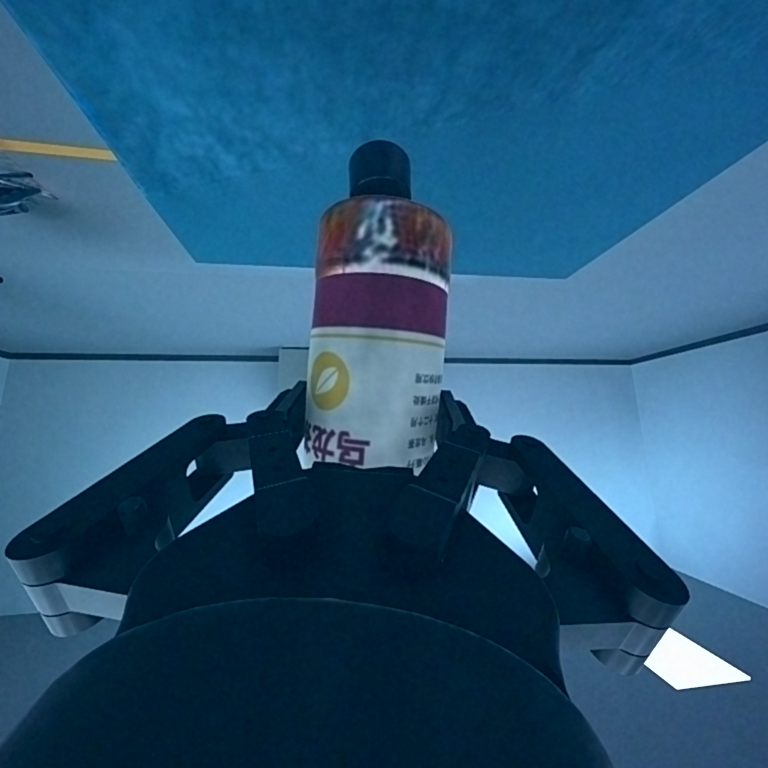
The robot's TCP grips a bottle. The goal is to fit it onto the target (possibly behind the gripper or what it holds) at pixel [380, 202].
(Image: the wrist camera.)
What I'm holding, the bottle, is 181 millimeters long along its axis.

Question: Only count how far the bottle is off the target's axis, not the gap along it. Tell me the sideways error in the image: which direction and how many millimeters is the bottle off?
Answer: Right, 2.3 mm
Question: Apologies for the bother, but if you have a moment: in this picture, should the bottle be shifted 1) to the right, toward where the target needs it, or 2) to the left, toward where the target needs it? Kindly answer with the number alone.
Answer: 2
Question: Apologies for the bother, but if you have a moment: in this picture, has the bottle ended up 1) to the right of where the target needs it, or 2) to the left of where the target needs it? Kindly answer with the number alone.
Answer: 1
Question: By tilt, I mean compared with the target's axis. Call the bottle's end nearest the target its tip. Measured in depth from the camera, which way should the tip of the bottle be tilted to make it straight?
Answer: Away from the camera
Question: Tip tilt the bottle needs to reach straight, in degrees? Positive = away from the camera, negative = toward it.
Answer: +13.4°
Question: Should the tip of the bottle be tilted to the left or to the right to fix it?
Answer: The tip should be tilted to the left.
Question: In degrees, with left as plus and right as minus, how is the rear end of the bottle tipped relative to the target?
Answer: +5.7°
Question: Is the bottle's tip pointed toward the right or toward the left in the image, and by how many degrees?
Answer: Toward the right, 5.7°
